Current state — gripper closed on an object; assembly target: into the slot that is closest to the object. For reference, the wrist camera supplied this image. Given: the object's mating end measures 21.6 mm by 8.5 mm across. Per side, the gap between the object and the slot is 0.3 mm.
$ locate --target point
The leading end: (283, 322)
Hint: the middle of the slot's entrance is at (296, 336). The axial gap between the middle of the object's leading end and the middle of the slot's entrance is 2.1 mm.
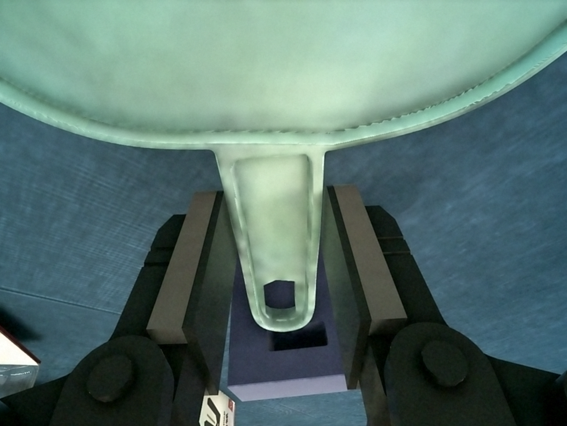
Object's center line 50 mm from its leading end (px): (275, 231)
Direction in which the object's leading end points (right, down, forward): [0.05, 0.72, 0.70]
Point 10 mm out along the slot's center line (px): (293, 325)
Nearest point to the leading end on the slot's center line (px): (296, 333)
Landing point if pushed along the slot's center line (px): (284, 324)
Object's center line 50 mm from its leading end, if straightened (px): (257, 245)
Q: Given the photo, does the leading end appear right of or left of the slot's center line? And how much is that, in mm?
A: Left, 3 mm
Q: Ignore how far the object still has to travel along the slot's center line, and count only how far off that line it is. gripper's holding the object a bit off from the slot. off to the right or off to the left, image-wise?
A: to the left
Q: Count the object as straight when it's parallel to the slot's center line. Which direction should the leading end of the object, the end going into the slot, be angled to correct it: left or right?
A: right
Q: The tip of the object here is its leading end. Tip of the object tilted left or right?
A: Left
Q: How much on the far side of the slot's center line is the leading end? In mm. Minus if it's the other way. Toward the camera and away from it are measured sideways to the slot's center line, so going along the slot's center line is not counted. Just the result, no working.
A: +6
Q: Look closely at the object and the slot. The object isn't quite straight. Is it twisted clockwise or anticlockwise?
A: clockwise
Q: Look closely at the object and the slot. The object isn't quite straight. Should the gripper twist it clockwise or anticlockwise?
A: anticlockwise
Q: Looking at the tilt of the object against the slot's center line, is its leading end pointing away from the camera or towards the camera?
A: Towards
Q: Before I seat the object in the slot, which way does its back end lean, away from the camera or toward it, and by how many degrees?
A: Away from the camera, by 3 degrees.
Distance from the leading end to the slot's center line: 6 mm
